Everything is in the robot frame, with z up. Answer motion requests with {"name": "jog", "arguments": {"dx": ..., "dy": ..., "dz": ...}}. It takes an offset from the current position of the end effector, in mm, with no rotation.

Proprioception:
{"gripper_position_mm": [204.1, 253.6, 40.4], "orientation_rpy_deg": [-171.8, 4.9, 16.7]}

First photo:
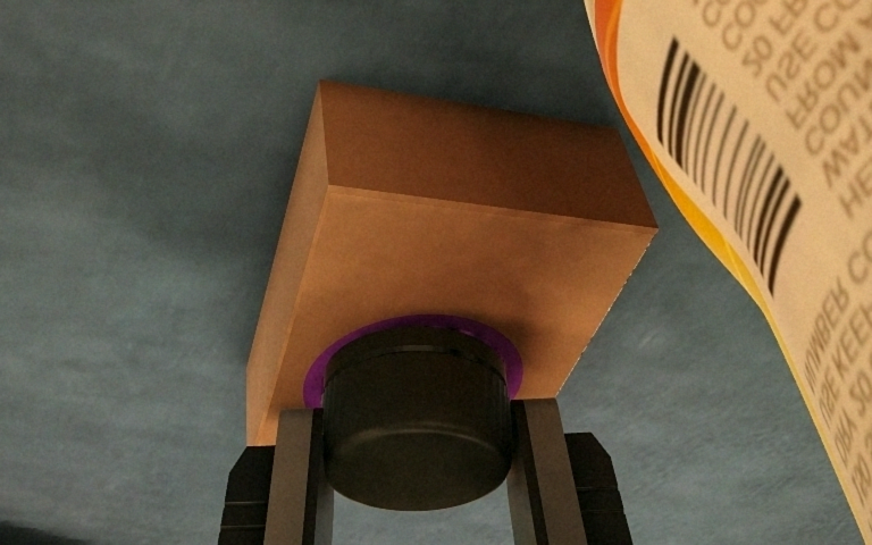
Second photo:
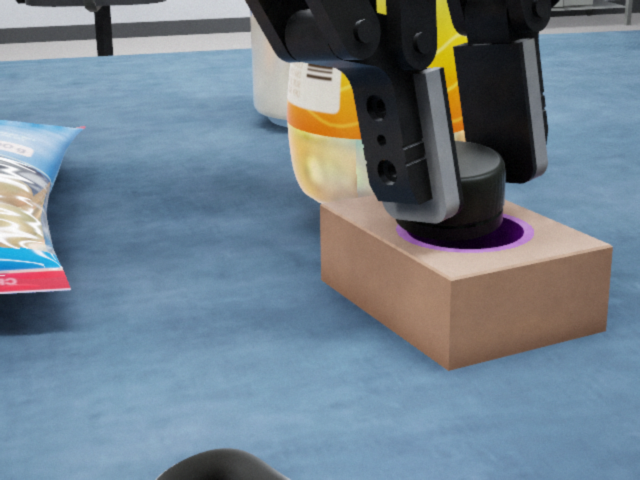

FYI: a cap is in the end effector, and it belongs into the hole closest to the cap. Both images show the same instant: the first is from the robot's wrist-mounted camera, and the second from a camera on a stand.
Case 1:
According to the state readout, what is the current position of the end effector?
[204.1, 253.6, 40.4]
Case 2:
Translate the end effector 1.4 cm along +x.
{"name": "jog", "arguments": {"dx": 14.0, "dy": 0.0, "dz": 0.0}}
